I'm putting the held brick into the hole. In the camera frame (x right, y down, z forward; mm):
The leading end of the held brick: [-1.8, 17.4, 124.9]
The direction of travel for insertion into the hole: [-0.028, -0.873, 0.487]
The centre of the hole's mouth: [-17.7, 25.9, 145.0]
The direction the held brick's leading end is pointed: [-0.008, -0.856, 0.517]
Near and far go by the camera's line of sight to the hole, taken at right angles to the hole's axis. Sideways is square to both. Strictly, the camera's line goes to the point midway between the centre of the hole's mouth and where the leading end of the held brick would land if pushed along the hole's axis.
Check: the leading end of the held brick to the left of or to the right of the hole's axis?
Right
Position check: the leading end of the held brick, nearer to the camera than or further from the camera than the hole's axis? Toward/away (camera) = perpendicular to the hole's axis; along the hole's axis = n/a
Nearer
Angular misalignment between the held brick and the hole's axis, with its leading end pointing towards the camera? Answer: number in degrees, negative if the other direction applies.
-2
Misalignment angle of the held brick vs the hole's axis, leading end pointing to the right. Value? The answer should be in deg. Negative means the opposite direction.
1
